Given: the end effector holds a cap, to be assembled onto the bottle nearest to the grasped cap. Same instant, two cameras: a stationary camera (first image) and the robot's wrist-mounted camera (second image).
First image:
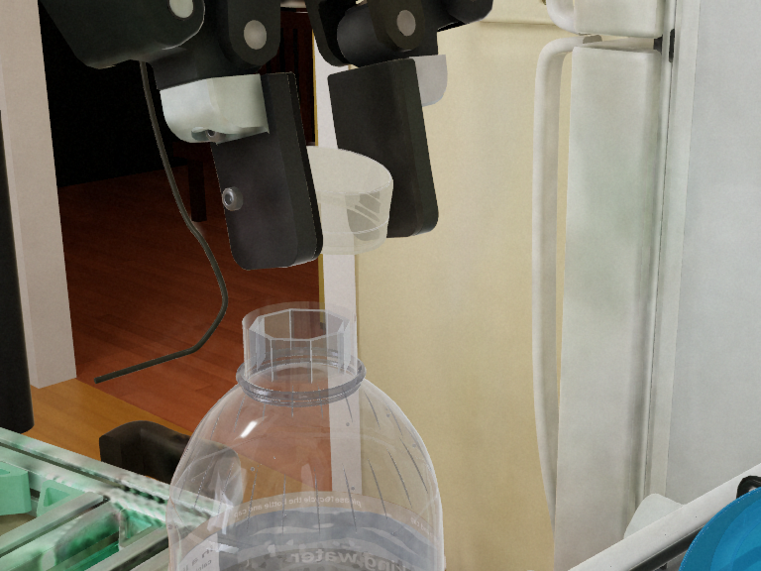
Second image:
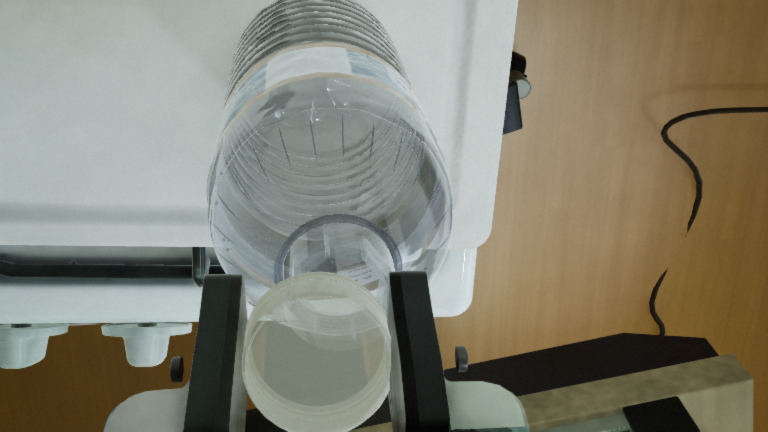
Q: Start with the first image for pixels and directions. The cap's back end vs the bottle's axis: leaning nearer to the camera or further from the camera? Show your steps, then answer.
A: If it were straight, the cap would be seen about 75° from end-on
It's seen about 66° from end-on
Its back end leans 75 - 66 = 9° nearer to the camera, so its leading end points further from the camera
Final answer: Nearer
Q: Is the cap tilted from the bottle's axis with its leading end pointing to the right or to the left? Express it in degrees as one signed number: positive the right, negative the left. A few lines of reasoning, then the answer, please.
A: Leading end at (322, 226)
10 mm back along its center line: (329, 183)
If it were straight, that would be at (321, 180)
The difference has a component of 7.7 px to the right
At about 4.77 px/mm, that's 7.7 / 4.77 = 1.6 mm
Its back end leans asin(1.6 / 10) = 9° that way, so its leading end points to the left
Final answer: -9
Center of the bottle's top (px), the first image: (299, 324)
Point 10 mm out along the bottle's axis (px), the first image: (298, 280)
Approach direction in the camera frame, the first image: [0.01, 0.95, 0.30]
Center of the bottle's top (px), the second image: (341, 297)
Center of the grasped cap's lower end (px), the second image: (318, 343)
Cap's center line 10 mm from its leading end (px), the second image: (318, 361)
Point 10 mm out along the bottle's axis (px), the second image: (344, 321)
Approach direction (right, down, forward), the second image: [-0.10, -0.40, 0.91]
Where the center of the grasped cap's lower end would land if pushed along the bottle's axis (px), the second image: (315, 289)
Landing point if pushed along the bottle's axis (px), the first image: (325, 320)
